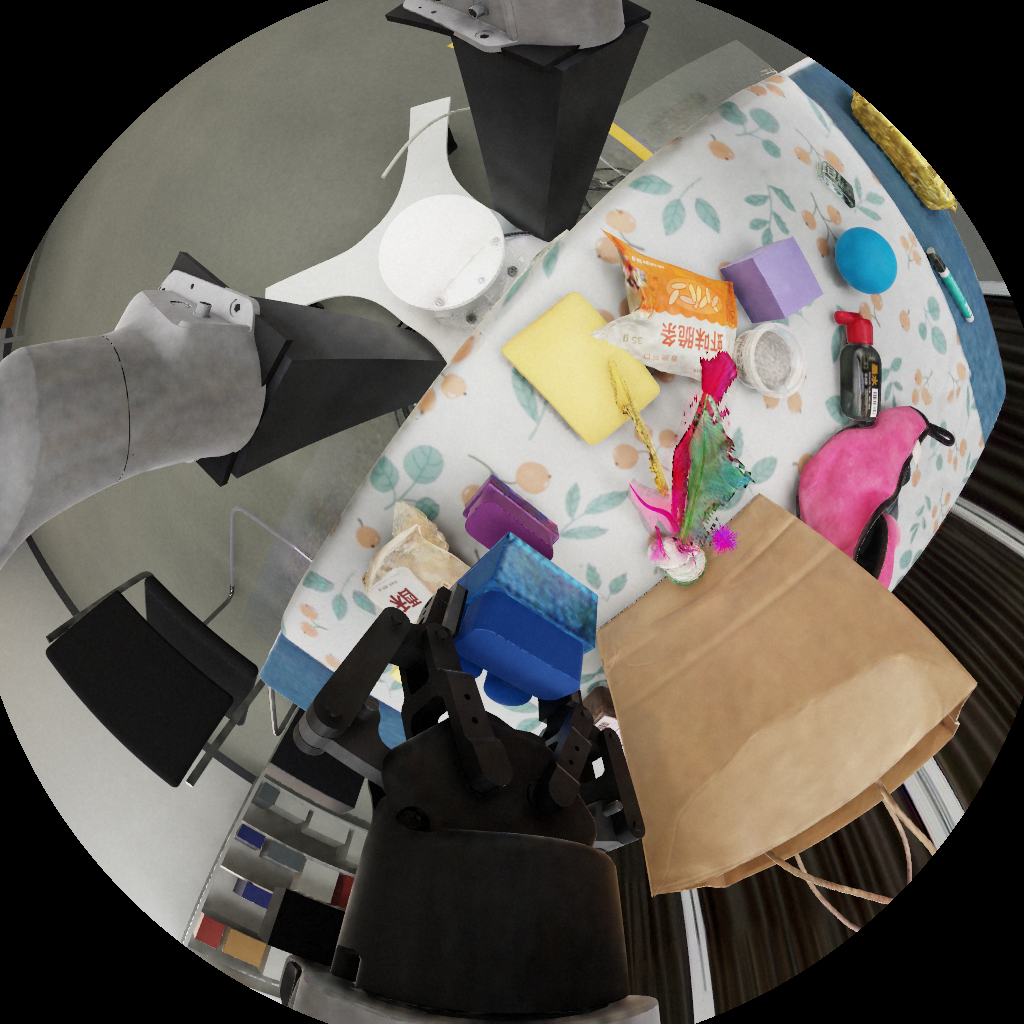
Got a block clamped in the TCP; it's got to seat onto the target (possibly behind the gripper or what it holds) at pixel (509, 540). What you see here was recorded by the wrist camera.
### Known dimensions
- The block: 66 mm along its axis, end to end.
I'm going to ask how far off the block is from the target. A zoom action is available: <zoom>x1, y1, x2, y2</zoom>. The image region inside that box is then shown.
<zoom>390, 470, 670, 750</zoom>
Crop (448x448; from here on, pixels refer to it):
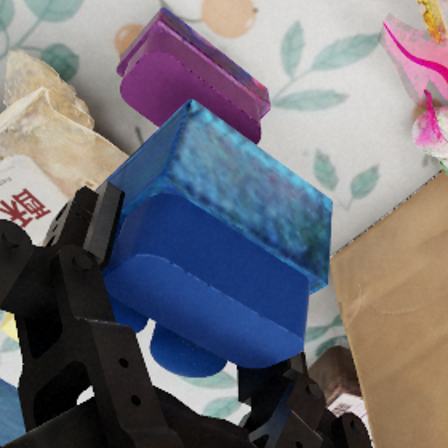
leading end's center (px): [209, 197]
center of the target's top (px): [191, 113]
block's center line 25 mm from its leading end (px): [194, 252]
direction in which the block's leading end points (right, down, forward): [0.20, -0.55, 0.81]
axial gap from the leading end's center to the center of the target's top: 34 mm
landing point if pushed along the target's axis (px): [210, 149]
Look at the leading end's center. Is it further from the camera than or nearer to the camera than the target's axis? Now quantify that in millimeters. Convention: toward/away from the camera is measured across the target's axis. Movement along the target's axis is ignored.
further, 16 mm
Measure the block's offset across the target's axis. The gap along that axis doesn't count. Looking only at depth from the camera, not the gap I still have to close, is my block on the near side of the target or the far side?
It's on the far side.
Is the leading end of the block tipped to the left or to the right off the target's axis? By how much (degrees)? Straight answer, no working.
right, 8°
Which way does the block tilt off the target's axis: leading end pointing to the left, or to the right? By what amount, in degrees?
right, 8°
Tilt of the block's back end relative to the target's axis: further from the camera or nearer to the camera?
further
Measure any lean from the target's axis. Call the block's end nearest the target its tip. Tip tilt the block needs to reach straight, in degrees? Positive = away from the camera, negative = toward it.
+12°
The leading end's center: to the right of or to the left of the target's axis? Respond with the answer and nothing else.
right
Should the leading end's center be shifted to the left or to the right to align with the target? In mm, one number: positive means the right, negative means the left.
-9
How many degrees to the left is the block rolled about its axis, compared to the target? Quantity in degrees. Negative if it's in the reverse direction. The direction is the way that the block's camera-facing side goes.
1
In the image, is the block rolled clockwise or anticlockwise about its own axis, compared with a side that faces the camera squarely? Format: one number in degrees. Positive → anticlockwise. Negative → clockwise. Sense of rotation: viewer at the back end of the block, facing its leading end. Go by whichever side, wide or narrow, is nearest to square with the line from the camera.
-28
